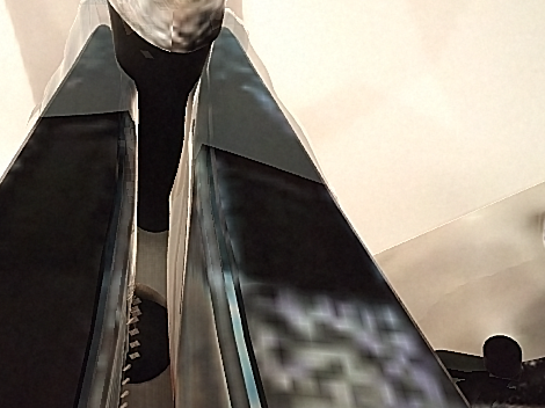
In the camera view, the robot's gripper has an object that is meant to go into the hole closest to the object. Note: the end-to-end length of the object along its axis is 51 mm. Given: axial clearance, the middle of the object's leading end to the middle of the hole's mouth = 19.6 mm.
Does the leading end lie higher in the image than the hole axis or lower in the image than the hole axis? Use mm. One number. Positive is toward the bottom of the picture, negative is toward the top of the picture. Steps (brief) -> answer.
Leading end at (155, 212), hole at (130, 331)
Gap along the axis ≈ 19.6 mm
Pushed straight in, it lands at (168, 256)
Its miss has a component of 74.4 px toward the top of the picture
Scale that way ≈ 9.27 px/mm
Offset = 74.4 / 9.27 = 8.0 mm
Final answer: -8.0
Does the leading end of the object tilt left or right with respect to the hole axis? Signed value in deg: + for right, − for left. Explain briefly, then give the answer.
Leading end at (155, 212)
20 mm back along its center line: (157, 53)
If it were straight, that would be at (131, 132)
The difference has a component of 25.9 px right
At about 15.29 px/mm, that's 25.9 / 15.29 = 1.7 mm
Its tail end leans asin(1.7 / 20) = 5° that way, so its leading end points left
Final answer: -5
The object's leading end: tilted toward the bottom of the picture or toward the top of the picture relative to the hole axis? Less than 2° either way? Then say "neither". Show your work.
Leading end at (155, 212)
20 mm back along its center line: (157, 53)
If it were straight, that would be at (131, 132)
The difference has a component of 84.0 px toward the top of the picture
At about 14.04 px/mm, that's 84.0 / 14.04 = 6.0 mm
Its tail end leans asin(6.0 / 20) = 17° that way, so its leading end points toward the bottom of the picture
Final answer: Down
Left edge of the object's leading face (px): (129, 211)
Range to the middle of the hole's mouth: 8.5 cm
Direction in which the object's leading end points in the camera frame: [0.03, 0.64, 0.77]
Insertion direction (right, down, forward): [0.12, 0.38, 0.92]
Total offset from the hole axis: 9.1 mm
